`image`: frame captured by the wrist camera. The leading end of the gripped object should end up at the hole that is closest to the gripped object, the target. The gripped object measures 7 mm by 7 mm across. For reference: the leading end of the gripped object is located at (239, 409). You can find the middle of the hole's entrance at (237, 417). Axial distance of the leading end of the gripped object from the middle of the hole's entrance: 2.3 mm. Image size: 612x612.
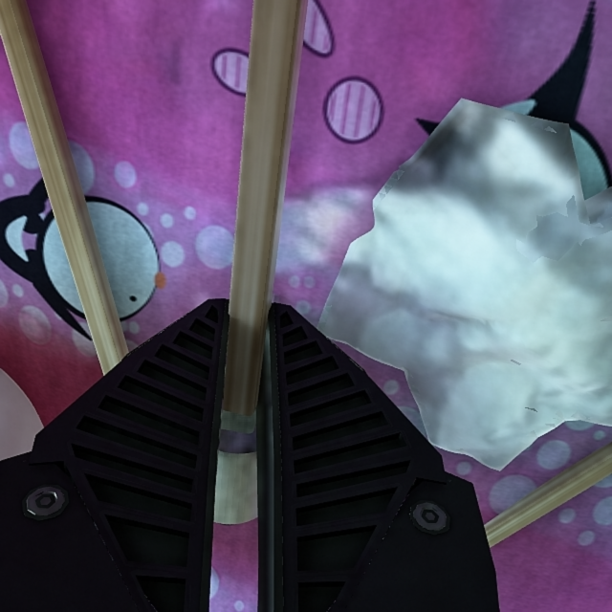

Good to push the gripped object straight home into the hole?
No. Twist the gripped object 5 deg anticlockwise, as seen from its tail end. Then slide it straight in.

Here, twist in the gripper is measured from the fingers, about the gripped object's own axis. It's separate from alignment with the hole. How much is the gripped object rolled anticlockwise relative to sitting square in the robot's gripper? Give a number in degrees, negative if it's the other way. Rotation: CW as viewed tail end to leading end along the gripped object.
-14
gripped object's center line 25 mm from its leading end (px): (249, 312)
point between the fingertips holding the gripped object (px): (244, 360)
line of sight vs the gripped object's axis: 46 deg
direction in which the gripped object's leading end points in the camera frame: [-0.13, 0.81, 0.57]
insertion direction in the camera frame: [-0.13, 0.82, 0.56]
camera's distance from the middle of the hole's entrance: 14.3 cm
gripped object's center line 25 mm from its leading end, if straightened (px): (250, 312)
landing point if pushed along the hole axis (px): (239, 417)
